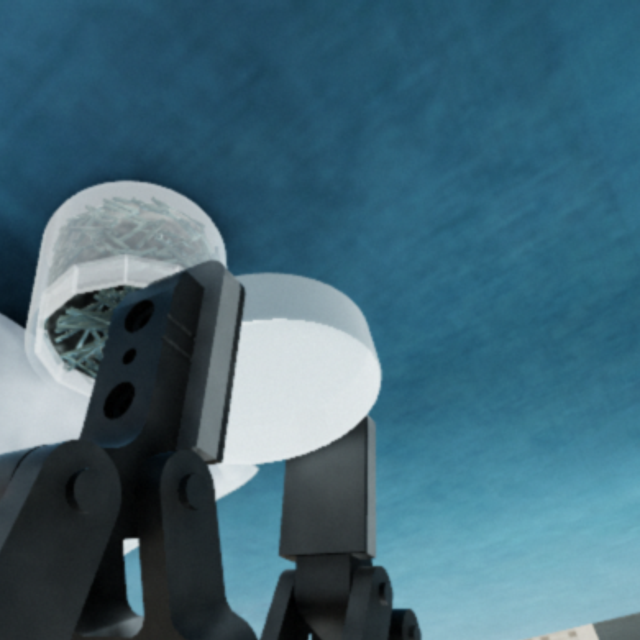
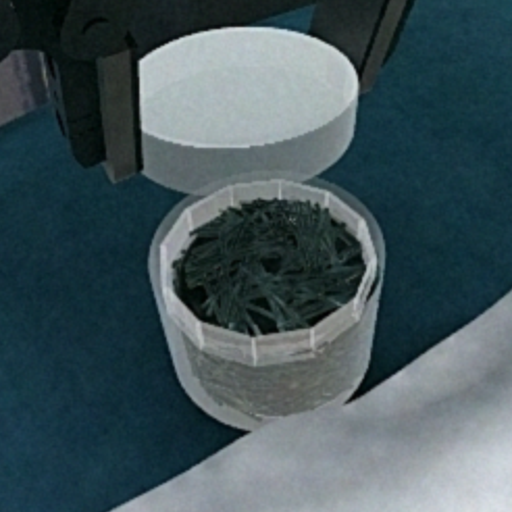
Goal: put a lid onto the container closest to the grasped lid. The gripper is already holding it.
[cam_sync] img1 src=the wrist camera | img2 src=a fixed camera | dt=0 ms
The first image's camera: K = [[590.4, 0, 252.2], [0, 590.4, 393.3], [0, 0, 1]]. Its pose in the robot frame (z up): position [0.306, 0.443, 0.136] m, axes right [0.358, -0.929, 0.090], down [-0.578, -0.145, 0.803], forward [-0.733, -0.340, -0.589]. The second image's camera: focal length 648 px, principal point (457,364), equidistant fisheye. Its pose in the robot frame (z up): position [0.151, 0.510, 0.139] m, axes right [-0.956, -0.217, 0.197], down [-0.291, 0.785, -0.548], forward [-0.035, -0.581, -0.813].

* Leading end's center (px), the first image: (253,361)
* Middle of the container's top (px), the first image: (132,350)
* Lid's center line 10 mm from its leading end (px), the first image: (259,396)
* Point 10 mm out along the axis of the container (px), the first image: (131,382)
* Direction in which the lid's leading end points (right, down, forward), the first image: [-0.12, -0.80, 0.59]
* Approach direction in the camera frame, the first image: [-0.09, -0.80, 0.59]
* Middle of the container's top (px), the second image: (266,251)
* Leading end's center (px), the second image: (239,122)
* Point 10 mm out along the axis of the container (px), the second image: (265,217)
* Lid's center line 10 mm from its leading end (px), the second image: (238,85)
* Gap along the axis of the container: 0.013 m
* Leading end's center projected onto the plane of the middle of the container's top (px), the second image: (240,164)
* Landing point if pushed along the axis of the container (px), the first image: (249,321)
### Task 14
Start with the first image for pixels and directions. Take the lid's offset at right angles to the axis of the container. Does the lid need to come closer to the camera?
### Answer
No.
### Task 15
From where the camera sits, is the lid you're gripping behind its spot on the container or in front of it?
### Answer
In front
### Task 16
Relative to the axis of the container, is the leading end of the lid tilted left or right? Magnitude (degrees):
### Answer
Left, 1.5 degrees
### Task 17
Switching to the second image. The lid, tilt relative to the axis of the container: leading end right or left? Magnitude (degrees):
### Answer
Left, 0.2 degrees
